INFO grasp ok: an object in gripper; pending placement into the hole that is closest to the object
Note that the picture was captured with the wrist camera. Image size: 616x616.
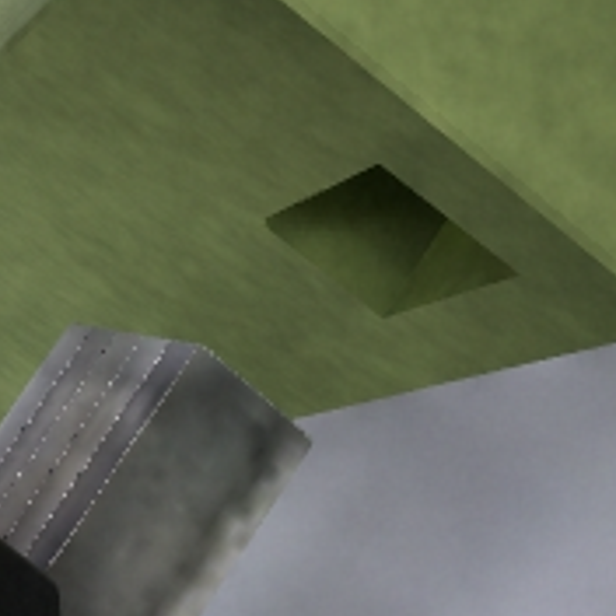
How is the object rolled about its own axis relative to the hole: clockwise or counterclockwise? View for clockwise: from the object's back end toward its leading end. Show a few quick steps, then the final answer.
Across its leading end, its midline runs from [135, 327] to [242, 421]
Matched to the hole, that would run from [126, 327] to [252, 421]
So it's rolled about 15° clockwise
Answer: clockwise
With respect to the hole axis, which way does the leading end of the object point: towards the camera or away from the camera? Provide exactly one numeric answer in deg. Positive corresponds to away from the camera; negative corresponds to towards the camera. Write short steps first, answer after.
If it were straight, the object would be seen about 70° from end-on
It's seen about 76° from end-on
Its back end leans 76 - 70 = 6° away from the camera, so its leading end points towards the camera
Answer: -6
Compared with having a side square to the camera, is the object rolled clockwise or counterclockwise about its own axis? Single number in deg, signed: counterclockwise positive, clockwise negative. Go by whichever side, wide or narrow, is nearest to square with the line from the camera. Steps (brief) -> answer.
Across its leading end, its midline runs from [135, 327] to [242, 421]
Square to the camera, that would run from [122, 330] to [258, 419]
So it's rolled about 30° clockwise
Answer: -30
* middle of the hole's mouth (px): [381, 246]
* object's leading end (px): [189, 374]
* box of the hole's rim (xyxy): [258, 162, 520, 319]
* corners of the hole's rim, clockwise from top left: [258, 221], [381, 162], [520, 275], [380, 319]
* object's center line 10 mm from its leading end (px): [99, 509]
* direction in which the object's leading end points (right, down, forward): [0.57, -0.80, 0.17]
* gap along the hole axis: 14.2 mm
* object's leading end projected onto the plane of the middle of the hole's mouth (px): [308, 198]
